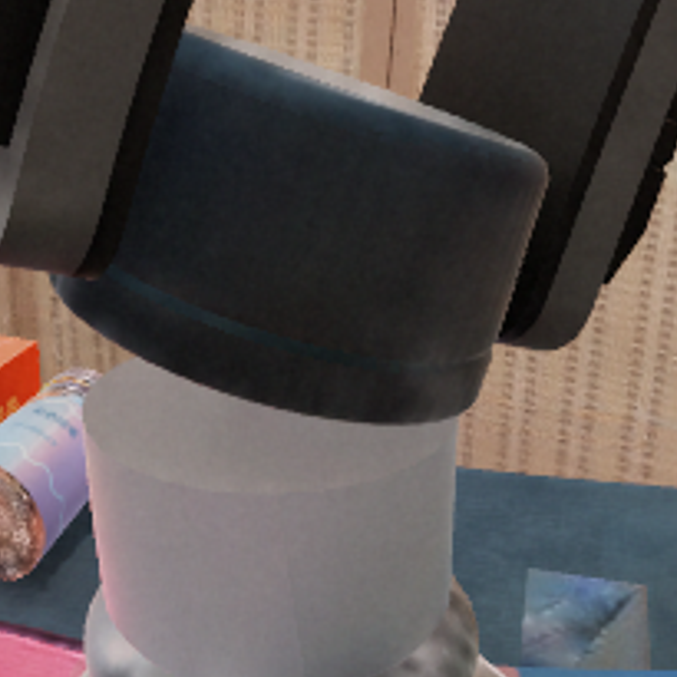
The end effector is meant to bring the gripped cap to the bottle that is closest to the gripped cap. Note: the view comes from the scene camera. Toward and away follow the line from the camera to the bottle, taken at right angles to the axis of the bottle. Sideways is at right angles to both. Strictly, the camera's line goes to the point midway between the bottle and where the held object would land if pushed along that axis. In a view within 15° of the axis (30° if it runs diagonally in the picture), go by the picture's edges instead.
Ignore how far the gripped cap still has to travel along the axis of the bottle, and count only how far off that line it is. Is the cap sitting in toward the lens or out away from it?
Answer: out
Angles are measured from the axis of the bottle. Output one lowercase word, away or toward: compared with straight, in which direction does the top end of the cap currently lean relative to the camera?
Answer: away
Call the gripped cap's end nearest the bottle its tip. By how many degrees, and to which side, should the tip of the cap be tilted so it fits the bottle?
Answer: 16° to the right
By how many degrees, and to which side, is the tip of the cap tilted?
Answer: 16° to the left
